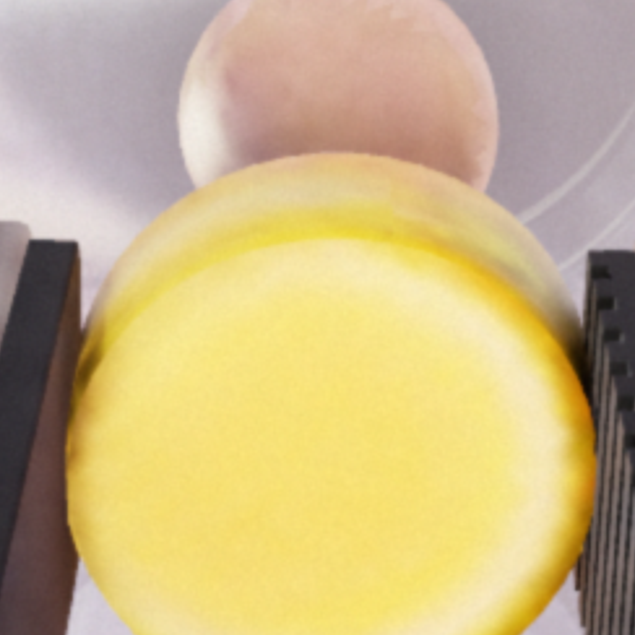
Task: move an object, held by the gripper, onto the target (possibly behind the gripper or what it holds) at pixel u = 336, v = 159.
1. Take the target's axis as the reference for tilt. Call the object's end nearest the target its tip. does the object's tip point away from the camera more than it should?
yes
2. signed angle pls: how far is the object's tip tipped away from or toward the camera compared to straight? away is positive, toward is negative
+3.2°
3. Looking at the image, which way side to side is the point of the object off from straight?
Left
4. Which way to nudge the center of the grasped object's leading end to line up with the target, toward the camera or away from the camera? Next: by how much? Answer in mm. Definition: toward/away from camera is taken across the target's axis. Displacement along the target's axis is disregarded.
2.1 mm toward
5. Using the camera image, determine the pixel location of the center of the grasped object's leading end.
[332, 381]
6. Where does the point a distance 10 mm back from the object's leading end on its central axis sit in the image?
[328, 449]
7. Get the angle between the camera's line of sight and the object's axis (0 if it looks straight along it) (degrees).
23.8
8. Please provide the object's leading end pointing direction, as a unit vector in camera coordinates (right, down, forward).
[0.00, -0.38, 0.93]
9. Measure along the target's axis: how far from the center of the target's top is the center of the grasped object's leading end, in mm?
31.7 mm
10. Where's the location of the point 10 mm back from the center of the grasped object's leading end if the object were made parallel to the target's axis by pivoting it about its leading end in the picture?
[322, 456]
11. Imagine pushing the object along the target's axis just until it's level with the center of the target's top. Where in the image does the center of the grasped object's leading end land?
[357, 190]
